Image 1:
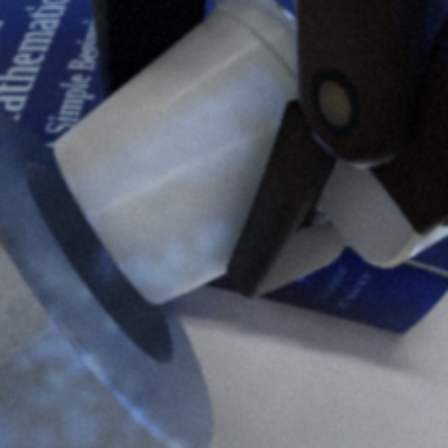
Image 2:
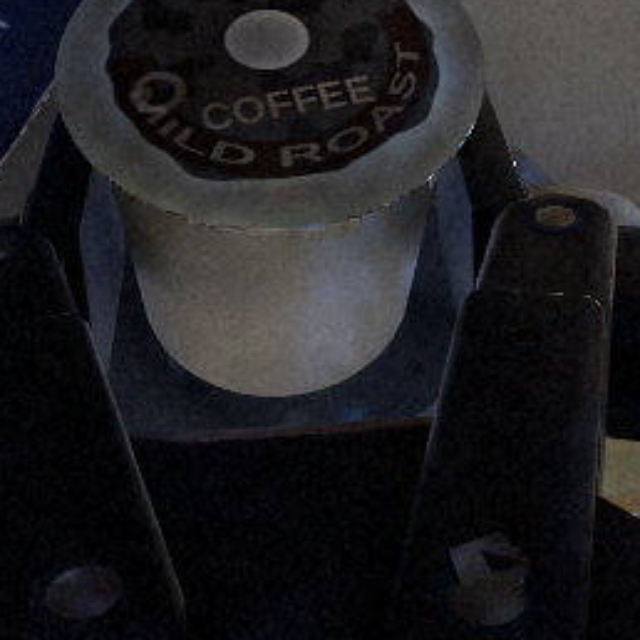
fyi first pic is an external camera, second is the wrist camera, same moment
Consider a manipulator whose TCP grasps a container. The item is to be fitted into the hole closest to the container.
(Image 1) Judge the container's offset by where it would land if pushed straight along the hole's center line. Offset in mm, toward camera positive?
-2.6 mm
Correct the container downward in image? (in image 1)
Yes
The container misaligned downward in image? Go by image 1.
No
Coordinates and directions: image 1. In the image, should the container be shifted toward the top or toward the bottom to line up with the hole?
Toward the bottom
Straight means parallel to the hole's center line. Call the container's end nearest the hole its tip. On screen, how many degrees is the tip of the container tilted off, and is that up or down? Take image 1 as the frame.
4°, up
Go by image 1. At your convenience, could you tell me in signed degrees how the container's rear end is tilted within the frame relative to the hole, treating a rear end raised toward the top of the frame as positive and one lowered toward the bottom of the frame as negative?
-4°
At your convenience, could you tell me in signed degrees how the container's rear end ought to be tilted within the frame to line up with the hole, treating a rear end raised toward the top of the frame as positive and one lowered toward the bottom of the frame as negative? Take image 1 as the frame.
+4°
